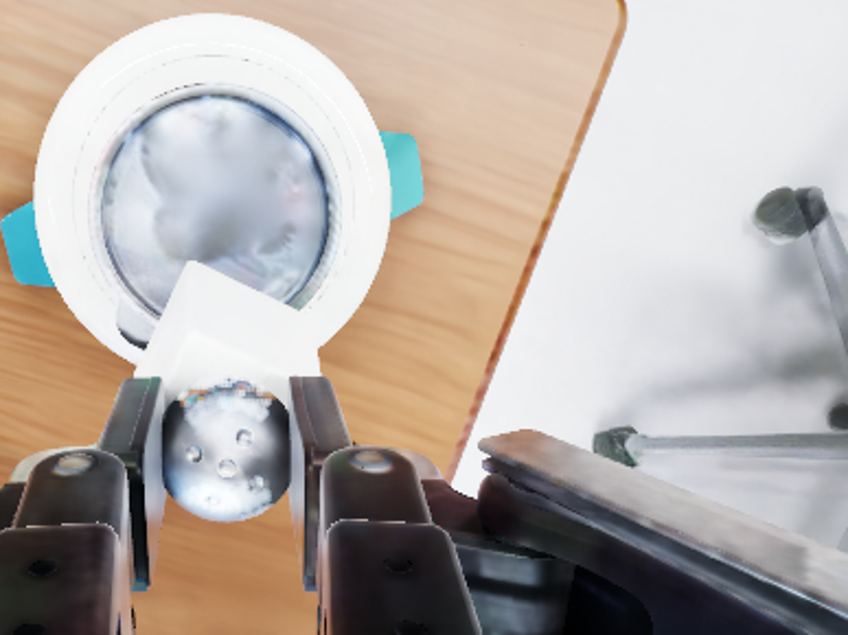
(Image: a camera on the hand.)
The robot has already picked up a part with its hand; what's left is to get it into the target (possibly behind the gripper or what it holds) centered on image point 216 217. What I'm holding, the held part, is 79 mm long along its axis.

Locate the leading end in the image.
(222, 347)
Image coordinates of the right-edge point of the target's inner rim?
(329, 217)
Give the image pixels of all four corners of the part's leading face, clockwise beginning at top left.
(188, 257), (313, 317), (253, 431), (132, 377)
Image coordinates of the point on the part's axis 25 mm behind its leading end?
(223, 377)
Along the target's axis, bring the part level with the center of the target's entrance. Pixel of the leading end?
(221, 346)
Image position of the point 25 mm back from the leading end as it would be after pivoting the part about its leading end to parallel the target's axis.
(225, 365)
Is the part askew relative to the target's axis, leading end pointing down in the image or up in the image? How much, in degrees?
7 degrees up
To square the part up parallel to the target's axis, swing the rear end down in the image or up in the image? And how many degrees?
7 degrees up
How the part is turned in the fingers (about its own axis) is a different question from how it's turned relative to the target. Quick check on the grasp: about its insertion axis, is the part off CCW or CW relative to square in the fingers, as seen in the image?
CW
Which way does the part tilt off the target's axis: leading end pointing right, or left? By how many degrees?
1 degree right
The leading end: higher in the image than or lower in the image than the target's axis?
Lower
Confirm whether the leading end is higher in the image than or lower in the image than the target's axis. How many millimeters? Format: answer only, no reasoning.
32.8 mm lower
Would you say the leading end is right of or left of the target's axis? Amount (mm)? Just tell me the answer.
1.4 mm right
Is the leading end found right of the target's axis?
Yes
